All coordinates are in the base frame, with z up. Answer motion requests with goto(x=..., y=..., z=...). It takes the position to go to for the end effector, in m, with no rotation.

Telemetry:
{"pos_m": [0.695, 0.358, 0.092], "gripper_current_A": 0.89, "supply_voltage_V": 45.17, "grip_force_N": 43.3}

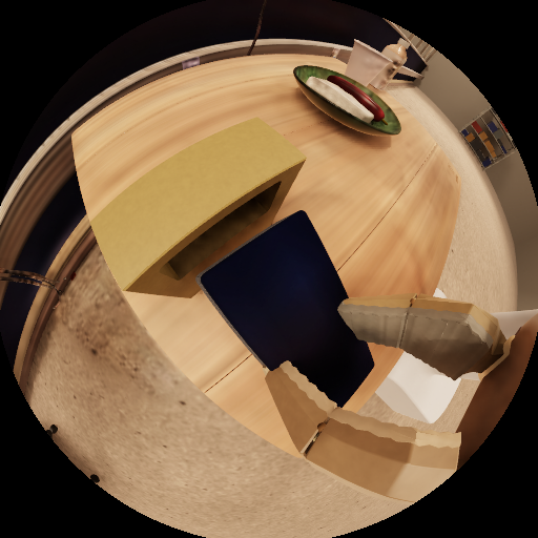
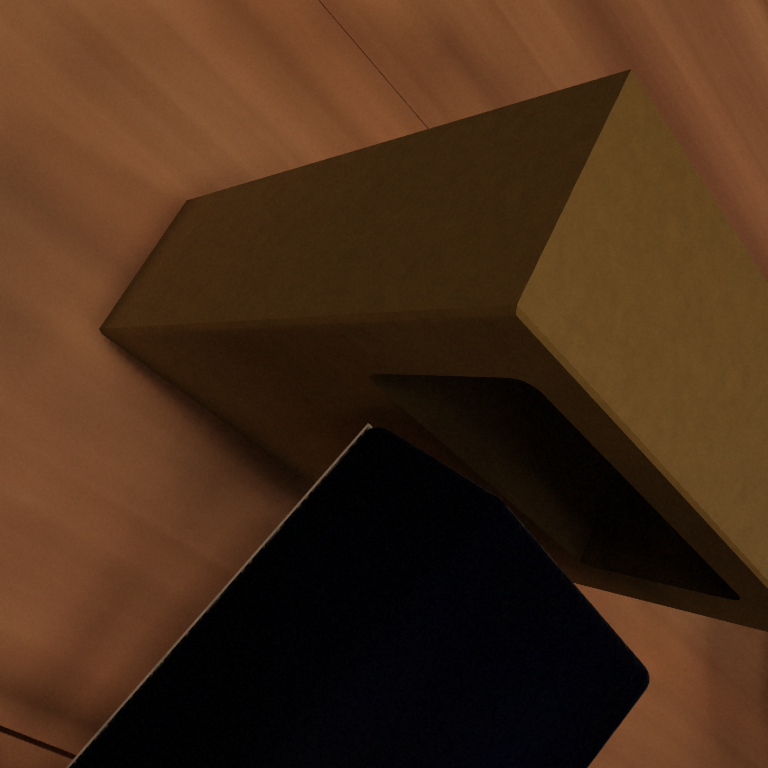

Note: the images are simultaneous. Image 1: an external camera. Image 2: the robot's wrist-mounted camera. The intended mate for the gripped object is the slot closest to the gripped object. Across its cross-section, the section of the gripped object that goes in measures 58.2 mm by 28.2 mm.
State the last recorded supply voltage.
45.17 V
